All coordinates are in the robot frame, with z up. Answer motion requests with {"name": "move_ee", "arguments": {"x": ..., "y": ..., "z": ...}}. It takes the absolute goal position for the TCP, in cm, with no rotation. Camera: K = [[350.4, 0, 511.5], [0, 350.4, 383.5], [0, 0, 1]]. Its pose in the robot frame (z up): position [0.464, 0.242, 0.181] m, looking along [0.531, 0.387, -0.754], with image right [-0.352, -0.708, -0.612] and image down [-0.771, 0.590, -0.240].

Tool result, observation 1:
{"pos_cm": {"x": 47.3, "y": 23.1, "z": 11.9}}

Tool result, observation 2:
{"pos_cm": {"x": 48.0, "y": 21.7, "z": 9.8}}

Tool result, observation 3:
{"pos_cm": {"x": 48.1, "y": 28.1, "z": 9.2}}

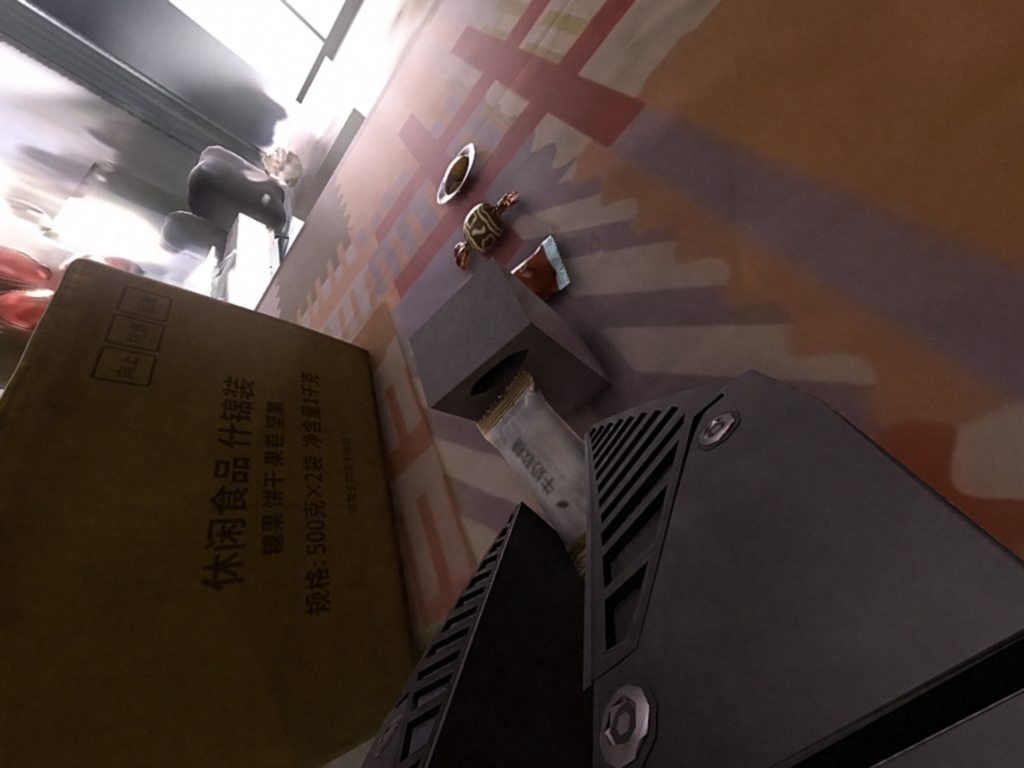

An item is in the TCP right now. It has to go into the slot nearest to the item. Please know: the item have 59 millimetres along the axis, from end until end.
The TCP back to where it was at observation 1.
{"name": "move_ee", "arguments": {"x": 47.3, "y": 23.1, "z": 11.9}}
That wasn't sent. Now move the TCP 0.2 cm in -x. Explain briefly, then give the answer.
Now at {"x": 48.1, "y": 28.1, "z": 9.2}
Move by {"x": -0.2, "y": 0.0, "z": 0.0}
x: 48.1 - 0.2 = 47.9
y: 28.1 + 0.0 = 28.1
z: 9.2 + 0.0 = 9.2
Final answer: {"name": "move_ee", "arguments": {"x": 47.9, "y": 28.1, "z": 9.2}}
